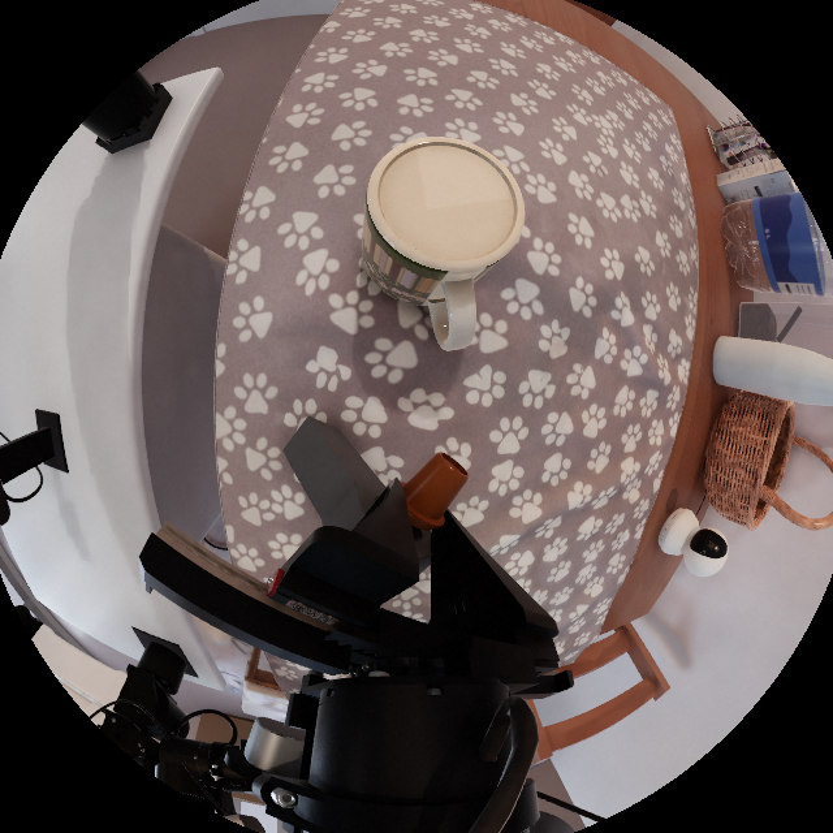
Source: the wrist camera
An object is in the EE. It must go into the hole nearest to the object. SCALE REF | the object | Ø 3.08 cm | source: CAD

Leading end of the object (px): (412, 512)
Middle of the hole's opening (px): (399, 517)
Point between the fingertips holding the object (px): (418, 496)
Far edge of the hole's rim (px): (406, 510)
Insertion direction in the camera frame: [-0.65, 0.76, 0.07]
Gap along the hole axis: 8.5 mm
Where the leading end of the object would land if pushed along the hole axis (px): (401, 523)
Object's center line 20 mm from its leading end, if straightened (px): (439, 483)
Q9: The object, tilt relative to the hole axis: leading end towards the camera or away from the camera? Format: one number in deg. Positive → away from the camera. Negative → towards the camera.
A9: 6
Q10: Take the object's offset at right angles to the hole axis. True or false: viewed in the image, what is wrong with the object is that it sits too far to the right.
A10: True
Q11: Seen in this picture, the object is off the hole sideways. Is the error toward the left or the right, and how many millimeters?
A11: Toward the right, 3.1 mm
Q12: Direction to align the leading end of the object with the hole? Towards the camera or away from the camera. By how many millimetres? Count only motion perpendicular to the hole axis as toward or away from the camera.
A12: 3.6 mm away
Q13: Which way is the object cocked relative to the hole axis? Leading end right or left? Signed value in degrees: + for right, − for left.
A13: 1
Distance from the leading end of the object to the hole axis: 4.7 mm
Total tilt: 6°
